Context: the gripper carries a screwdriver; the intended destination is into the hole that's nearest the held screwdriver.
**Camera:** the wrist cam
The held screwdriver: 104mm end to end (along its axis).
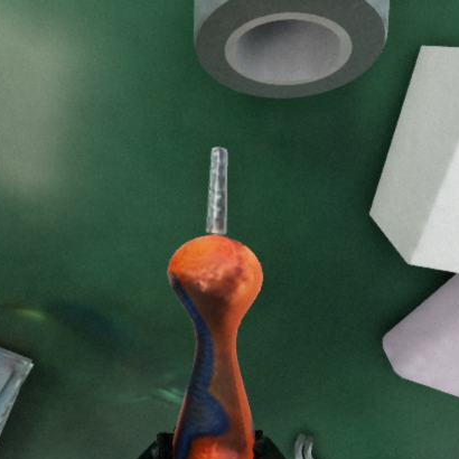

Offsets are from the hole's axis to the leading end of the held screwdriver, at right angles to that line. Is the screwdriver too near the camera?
Yes
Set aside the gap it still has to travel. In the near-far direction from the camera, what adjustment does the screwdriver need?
Move it farther from the camera.
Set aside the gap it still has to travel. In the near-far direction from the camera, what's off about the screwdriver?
It's too near the camera.
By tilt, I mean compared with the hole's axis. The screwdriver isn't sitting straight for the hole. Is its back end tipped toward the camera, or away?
Away
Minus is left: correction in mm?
13 mm
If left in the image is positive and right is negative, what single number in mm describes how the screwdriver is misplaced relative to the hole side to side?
+13 mm
